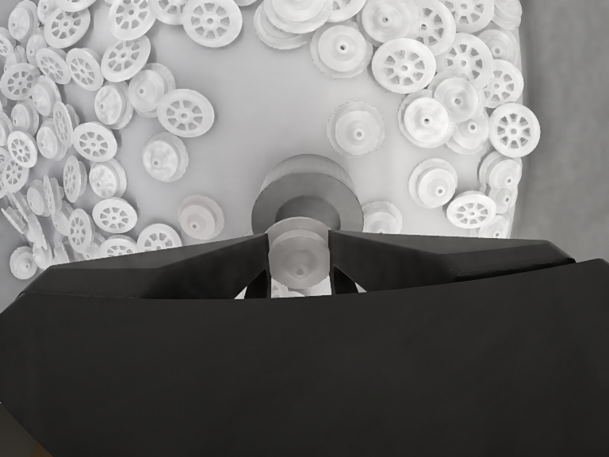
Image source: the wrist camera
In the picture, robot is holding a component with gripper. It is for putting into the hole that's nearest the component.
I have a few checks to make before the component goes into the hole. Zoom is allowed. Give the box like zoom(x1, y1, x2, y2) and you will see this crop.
zoom(210, 150, 410, 350)
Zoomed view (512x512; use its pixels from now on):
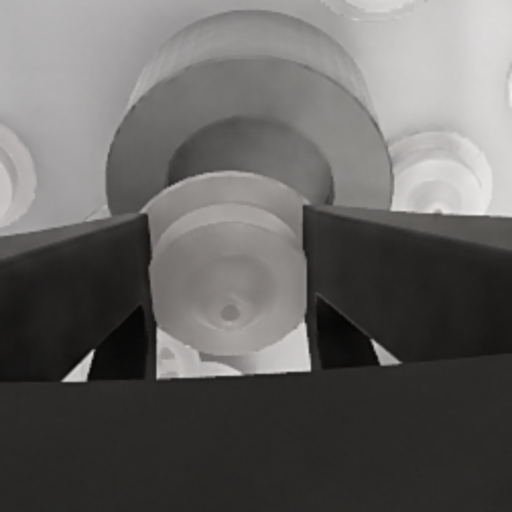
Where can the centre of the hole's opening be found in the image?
(248, 194)
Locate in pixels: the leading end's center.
(228, 261)
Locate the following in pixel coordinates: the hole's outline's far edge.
(244, 266)
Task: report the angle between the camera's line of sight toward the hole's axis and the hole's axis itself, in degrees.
29 degrees
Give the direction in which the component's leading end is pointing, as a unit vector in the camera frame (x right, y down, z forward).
[-0.03, -0.48, 0.88]
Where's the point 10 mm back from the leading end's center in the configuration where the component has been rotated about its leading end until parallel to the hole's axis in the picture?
(224, 306)
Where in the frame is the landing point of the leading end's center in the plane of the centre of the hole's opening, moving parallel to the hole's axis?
(236, 163)
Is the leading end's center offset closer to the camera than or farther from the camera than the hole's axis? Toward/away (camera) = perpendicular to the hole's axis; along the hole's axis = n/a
Closer
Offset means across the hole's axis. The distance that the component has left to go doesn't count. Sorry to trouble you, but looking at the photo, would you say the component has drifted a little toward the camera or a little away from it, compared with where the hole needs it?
toward
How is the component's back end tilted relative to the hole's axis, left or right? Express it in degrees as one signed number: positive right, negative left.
+4
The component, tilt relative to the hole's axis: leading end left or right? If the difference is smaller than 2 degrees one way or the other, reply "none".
Left
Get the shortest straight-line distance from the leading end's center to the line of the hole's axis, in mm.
6.4 mm
